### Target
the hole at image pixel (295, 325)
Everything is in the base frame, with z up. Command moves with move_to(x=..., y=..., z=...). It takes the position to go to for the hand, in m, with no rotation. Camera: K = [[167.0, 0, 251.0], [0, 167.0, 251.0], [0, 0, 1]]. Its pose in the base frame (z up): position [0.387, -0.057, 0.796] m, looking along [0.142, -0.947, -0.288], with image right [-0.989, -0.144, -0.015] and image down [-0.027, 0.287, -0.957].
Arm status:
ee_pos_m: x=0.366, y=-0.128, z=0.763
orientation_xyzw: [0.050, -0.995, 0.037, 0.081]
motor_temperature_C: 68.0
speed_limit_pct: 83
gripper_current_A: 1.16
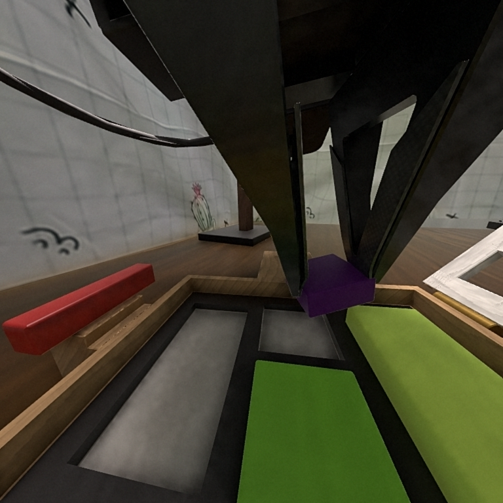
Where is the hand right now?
x=0.366, y=-0.128, z=0.763
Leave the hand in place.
move_to(x=0.366, y=-0.128, z=0.763)
